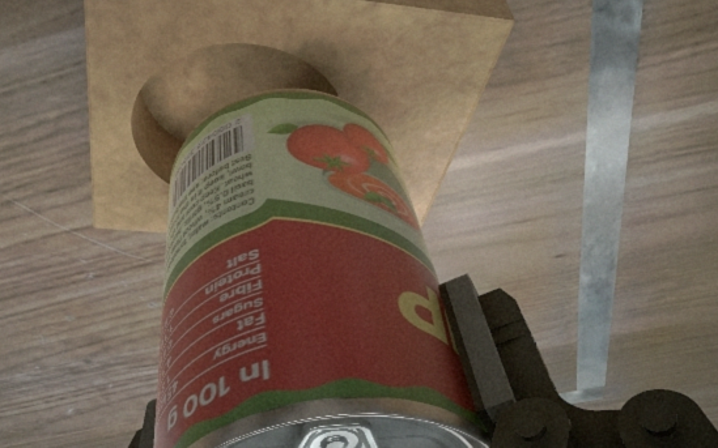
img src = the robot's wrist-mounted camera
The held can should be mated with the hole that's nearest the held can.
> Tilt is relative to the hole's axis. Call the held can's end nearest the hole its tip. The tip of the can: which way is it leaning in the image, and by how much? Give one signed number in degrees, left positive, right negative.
2.7°
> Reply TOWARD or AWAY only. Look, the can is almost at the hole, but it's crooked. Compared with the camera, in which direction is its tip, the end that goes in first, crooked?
AWAY
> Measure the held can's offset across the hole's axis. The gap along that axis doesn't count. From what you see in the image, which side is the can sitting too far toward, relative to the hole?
The right
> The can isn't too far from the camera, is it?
No, it isn't.
